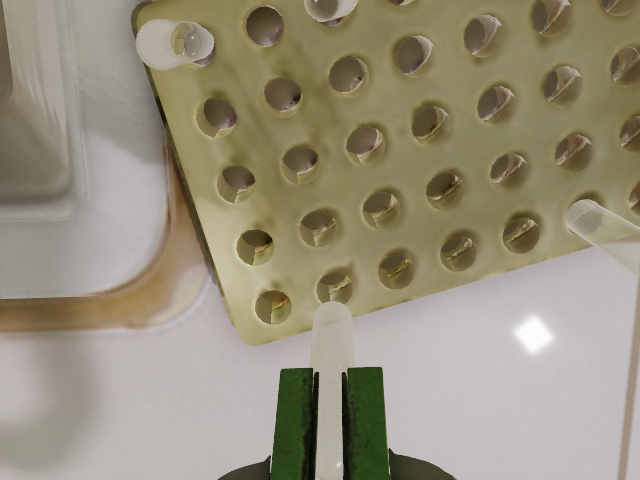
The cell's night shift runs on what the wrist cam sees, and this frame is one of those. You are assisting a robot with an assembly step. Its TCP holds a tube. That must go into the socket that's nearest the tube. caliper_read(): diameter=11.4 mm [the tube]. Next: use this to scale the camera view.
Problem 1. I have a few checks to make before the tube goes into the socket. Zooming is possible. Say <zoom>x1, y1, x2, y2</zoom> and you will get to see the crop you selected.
<zoom>260, 220, 420, 380</zoom>
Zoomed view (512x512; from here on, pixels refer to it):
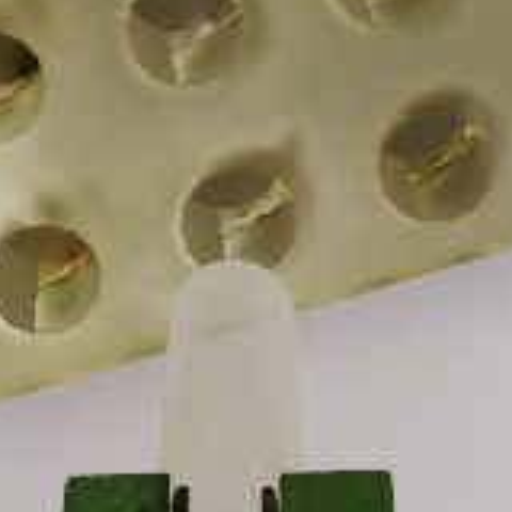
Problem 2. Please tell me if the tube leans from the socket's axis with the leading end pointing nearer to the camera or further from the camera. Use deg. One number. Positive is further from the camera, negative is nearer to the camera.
0
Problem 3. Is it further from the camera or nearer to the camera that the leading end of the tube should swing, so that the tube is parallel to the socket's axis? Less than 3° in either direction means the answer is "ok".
ok
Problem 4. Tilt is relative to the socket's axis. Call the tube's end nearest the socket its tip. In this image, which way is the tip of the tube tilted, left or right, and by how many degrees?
Right, 4 degrees
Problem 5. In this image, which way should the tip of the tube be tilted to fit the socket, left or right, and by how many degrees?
Left, 4 degrees
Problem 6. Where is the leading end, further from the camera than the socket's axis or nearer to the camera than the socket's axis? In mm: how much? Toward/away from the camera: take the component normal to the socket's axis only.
Nearer, 2.0 mm
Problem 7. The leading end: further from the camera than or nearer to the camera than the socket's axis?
Nearer
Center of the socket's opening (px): x=238, y=223
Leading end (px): x=232, y=315
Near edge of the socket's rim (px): x=229, y=167
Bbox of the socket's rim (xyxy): [179, 167, 298, 279]
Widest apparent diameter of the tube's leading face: 124 px
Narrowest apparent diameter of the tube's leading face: 115 px
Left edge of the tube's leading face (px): x=170, y=324
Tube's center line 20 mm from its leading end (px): x=230, y=413
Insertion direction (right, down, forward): [-0.05, -0.28, 0.96]
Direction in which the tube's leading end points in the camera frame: [0.02, -0.30, 0.95]
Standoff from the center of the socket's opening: 28.2 mm
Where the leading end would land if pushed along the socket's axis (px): x=215, y=209
